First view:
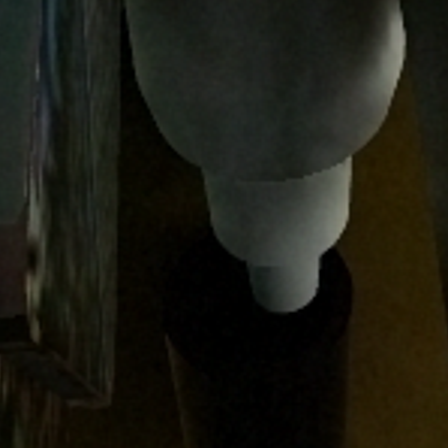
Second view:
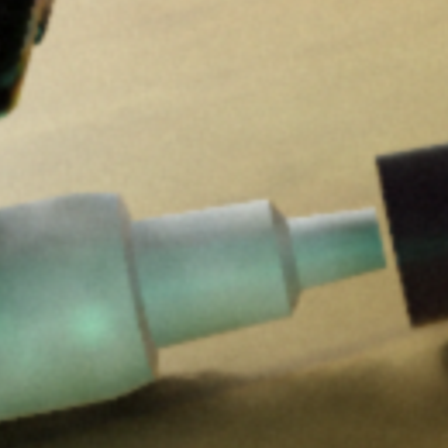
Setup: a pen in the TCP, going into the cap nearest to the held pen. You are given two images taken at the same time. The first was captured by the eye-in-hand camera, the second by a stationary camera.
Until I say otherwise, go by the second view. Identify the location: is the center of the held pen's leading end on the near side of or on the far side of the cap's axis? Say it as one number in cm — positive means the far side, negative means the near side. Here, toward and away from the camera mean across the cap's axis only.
0.20

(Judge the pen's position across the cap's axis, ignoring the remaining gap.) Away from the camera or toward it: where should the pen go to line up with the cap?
Toward it

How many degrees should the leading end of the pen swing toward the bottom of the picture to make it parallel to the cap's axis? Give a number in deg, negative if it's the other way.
0

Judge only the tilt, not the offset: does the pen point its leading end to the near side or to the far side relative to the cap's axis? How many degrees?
1 deg to the far side

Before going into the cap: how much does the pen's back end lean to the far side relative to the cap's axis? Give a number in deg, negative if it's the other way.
-1

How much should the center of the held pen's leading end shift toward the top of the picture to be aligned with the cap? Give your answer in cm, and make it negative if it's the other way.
-0.06
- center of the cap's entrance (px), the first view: (258, 296)
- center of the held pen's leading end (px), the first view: (284, 283)
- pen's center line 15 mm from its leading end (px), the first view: (276, 144)
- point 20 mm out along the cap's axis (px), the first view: (245, 103)
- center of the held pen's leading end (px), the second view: (380, 238)
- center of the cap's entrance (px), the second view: (393, 242)
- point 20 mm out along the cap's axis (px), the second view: (152, 293)
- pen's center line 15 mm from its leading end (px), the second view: (201, 274)
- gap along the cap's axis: 0.09 cm
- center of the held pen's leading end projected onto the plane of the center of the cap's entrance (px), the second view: (391, 235)
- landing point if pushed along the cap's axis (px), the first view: (285, 291)
